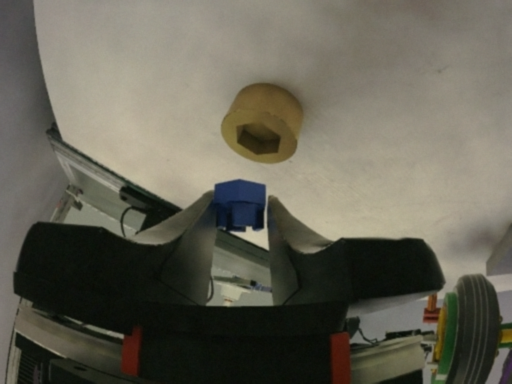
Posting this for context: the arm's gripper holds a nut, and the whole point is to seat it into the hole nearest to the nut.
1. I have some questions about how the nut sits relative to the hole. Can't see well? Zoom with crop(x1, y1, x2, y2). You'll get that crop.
crop(190, 50, 380, 240)
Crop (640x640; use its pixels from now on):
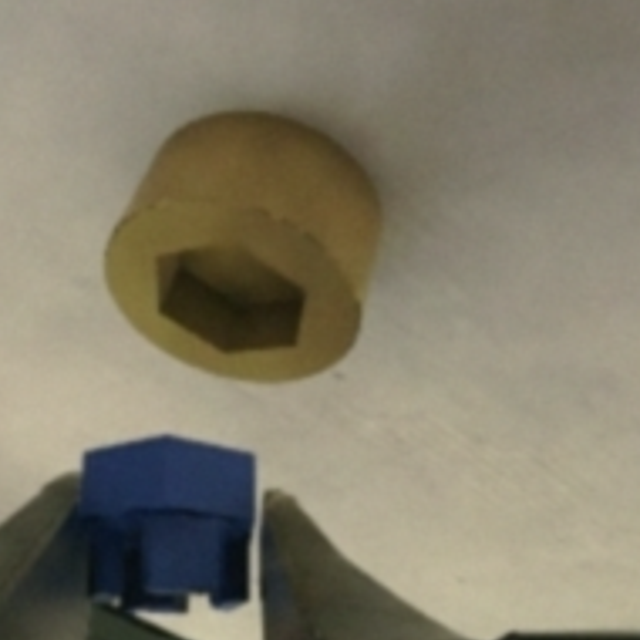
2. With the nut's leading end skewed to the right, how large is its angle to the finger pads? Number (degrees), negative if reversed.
0
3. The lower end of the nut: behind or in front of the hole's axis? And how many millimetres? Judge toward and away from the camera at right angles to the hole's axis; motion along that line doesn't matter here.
2.2 mm behind
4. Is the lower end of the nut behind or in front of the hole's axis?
behind
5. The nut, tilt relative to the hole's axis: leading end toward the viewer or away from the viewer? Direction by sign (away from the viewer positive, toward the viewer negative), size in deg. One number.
-7
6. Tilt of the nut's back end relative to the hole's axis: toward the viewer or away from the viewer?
away
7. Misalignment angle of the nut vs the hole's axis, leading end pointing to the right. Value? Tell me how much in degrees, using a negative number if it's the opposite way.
-17
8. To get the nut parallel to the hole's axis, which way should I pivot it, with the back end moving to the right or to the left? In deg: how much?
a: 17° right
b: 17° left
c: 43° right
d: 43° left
b
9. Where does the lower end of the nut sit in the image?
[171, 467]
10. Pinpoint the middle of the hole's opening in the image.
[228, 302]
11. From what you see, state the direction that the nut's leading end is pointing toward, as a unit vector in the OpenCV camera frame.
[0.01, -0.95, 0.31]
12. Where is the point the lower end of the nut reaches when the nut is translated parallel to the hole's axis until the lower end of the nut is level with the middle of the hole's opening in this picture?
[228, 309]
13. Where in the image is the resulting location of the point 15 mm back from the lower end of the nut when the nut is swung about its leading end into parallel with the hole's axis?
[144, 542]
